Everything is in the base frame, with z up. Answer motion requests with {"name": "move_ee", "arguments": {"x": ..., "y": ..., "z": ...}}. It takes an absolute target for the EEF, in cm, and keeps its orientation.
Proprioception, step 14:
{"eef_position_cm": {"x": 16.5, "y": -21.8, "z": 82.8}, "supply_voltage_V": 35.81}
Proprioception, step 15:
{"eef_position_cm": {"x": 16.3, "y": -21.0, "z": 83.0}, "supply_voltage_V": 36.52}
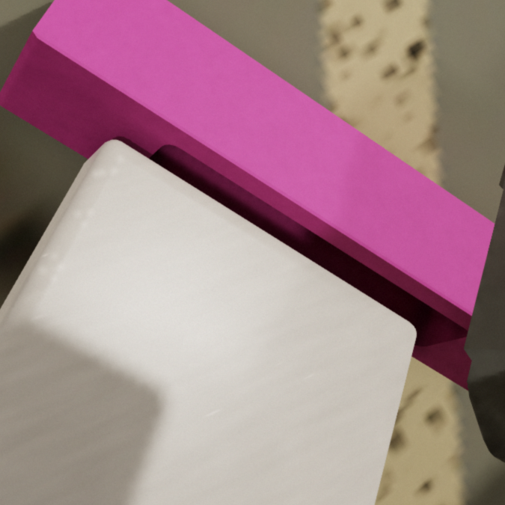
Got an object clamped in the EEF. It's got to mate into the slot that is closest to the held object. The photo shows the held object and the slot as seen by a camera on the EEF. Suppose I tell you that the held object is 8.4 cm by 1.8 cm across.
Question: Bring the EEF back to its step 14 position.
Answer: {"name": "move_ee", "arguments": {"x": 16.5, "y": -21.8, "z": 82.8}}
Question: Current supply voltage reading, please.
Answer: 36.52 V
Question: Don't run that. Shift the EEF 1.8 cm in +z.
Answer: {"name": "move_ee", "arguments": {"x": 16.3, "y": -21.0, "z": 84.8}}
